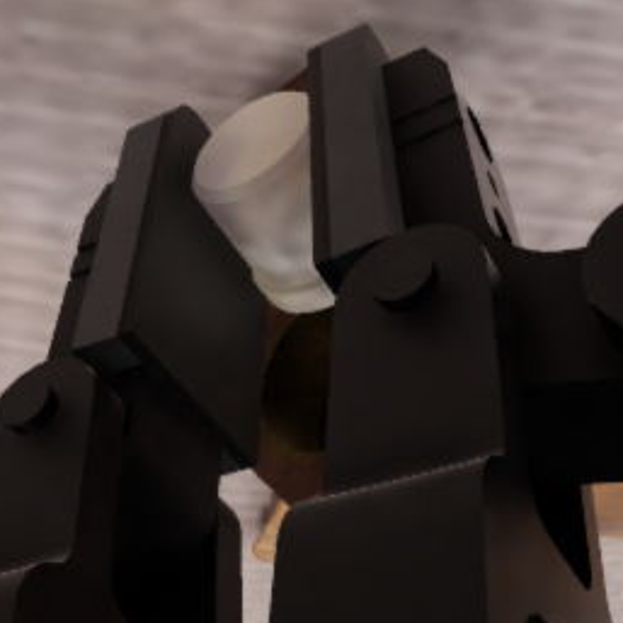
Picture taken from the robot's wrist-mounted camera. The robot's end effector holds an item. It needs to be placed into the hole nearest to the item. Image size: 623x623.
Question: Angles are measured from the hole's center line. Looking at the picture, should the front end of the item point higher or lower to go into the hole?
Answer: higher

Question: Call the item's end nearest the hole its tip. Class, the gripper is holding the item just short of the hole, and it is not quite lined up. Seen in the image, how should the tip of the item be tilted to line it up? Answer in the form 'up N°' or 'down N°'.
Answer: up 14.8°

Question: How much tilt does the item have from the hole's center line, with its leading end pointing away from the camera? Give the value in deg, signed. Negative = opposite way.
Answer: +1.0

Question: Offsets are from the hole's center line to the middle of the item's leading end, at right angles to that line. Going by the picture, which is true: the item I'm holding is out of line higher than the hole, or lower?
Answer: higher

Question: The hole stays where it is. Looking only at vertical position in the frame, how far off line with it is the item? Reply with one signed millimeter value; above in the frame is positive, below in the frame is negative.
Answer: +11 mm

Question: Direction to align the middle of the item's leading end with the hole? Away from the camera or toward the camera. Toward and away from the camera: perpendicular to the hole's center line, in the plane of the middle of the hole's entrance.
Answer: Away
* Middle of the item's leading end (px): (331, 255)
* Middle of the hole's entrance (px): (329, 368)
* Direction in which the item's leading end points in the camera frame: [0.48, 0.76, 0.44]
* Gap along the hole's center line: 1.2 cm
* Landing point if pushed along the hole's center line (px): (391, 302)
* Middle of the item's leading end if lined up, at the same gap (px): (265, 327)
